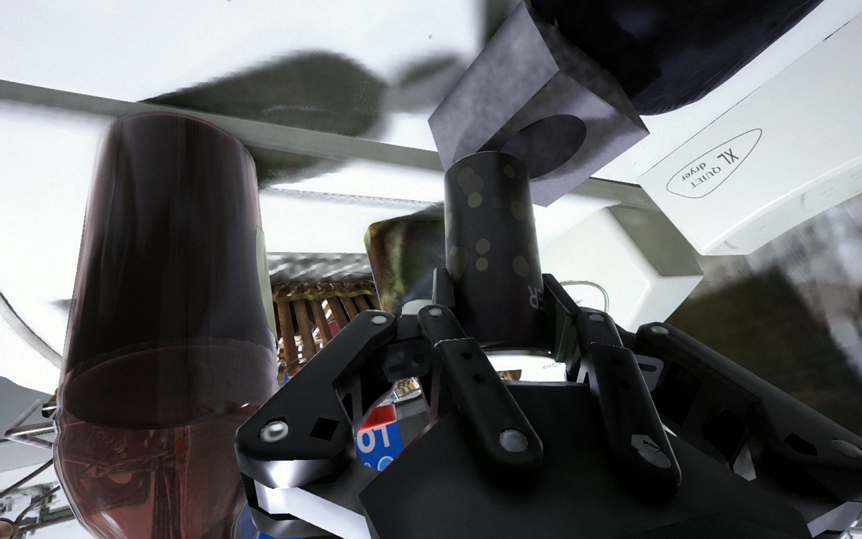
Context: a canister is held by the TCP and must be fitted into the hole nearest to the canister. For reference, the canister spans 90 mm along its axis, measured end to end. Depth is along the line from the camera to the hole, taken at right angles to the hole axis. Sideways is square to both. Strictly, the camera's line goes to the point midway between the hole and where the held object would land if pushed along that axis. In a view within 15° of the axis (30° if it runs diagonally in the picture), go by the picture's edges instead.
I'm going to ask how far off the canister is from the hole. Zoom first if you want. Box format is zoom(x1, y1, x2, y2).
zoom(260, 40, 620, 400)
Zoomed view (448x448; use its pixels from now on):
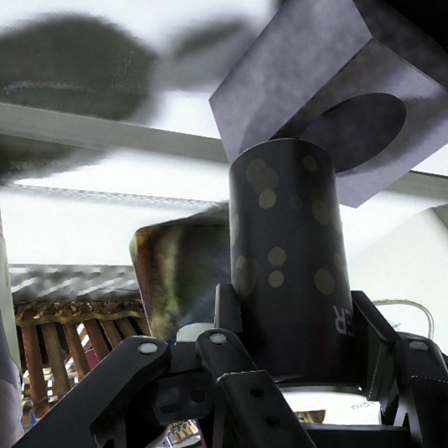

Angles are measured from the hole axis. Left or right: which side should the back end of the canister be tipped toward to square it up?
Right
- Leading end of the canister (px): (279, 169)
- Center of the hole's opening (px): (349, 138)
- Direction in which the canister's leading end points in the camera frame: [-0.04, -0.93, 0.35]
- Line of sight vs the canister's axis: 56.1°
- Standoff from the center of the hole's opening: 5.7 mm
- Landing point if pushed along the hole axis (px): (275, 157)
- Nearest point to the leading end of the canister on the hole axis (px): (354, 149)
